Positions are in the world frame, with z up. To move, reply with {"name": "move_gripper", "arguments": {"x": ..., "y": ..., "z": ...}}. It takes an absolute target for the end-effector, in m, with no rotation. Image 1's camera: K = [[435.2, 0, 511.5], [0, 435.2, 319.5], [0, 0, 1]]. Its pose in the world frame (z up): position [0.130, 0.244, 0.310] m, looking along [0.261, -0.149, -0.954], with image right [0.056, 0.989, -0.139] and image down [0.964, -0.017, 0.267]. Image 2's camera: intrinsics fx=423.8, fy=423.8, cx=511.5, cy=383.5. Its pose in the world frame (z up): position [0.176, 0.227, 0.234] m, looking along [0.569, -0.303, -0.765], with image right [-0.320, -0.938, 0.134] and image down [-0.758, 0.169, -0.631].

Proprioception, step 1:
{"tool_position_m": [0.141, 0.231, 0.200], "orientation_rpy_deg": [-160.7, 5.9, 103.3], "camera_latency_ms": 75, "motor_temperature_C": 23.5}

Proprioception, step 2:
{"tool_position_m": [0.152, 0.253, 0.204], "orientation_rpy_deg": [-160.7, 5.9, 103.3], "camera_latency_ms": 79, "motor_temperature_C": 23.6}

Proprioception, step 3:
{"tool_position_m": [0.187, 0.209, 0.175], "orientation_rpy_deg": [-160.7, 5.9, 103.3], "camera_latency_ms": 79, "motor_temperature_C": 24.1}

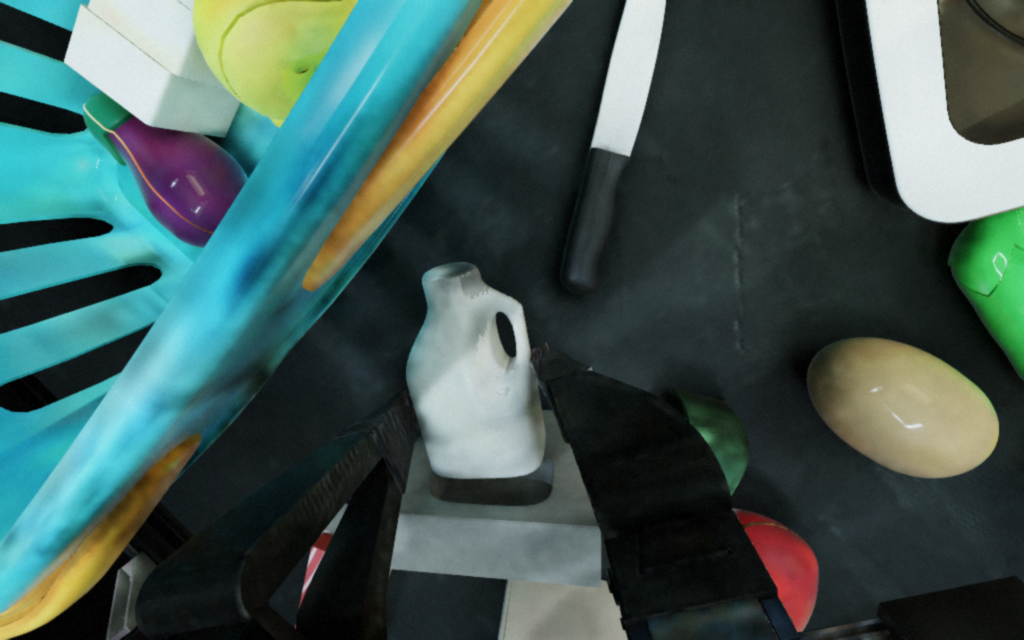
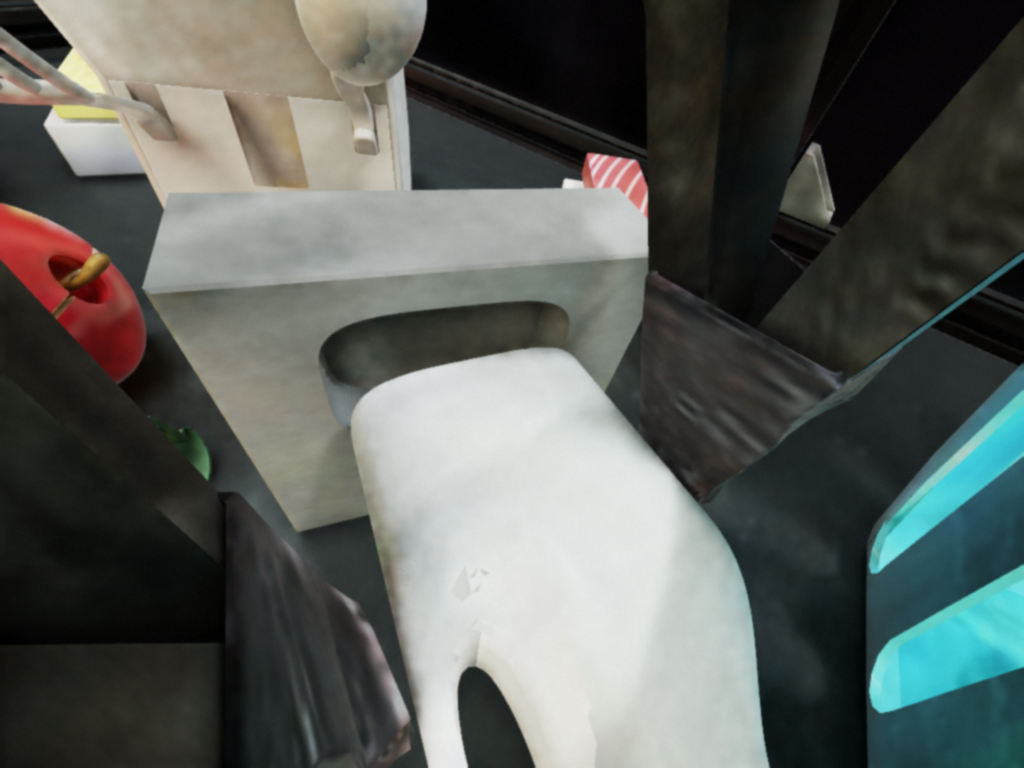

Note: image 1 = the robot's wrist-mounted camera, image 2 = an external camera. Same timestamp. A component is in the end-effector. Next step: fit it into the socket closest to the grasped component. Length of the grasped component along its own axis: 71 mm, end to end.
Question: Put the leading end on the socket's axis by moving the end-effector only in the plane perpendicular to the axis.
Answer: {"name": "move_gripper", "arguments": {"x": 0.187, "y": 0.211, "z": 0.180}}
